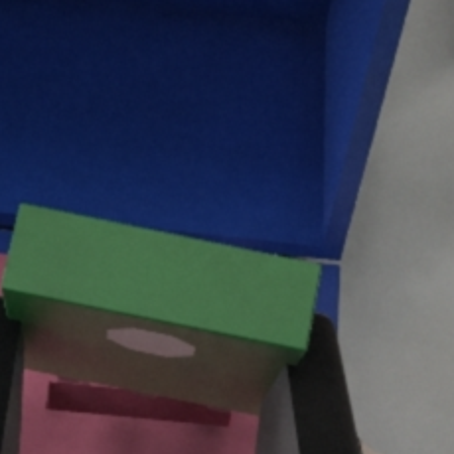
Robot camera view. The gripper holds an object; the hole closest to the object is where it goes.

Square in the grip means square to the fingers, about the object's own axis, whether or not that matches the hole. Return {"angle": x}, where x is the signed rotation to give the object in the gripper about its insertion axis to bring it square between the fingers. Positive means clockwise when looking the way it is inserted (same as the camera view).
{"angle": -8}
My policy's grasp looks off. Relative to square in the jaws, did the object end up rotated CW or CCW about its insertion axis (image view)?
CW
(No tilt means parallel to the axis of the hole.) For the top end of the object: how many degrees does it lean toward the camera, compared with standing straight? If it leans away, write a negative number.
+12°
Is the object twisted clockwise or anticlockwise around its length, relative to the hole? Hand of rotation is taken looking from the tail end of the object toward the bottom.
clockwise
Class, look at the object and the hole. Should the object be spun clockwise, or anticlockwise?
anticlockwise
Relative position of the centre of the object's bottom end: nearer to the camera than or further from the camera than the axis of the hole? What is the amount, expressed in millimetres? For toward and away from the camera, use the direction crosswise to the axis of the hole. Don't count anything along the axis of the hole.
further, 1.6 mm
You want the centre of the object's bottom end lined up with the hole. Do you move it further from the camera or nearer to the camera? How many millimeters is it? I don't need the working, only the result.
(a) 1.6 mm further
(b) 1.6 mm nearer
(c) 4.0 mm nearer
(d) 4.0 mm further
b
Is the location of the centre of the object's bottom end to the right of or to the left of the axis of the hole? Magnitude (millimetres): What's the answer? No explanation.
right, 0.4 mm
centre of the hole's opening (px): [141, 404]
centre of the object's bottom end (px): [145, 391]
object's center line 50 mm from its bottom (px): [161, 287]
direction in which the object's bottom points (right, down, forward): [-0.09, 0.22, 0.97]
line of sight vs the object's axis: 12°
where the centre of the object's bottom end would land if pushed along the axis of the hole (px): [145, 393]
